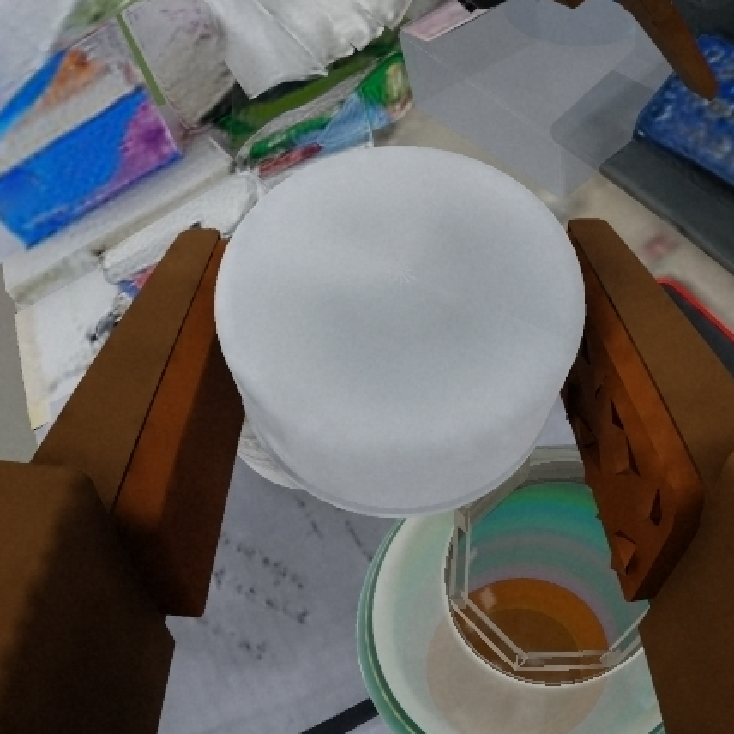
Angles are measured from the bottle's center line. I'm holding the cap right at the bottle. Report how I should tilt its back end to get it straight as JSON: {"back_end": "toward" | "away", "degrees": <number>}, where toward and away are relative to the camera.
{"back_end": "away", "degrees": 4.5}

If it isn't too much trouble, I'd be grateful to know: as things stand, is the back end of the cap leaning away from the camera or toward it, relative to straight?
Toward

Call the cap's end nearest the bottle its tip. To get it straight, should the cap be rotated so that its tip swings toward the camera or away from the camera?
Toward the camera

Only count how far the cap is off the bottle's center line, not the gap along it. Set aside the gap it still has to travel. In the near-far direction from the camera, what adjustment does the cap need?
Move it nearer the camera.

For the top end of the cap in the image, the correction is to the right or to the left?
left

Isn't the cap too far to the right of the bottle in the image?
No

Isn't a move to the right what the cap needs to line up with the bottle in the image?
Yes
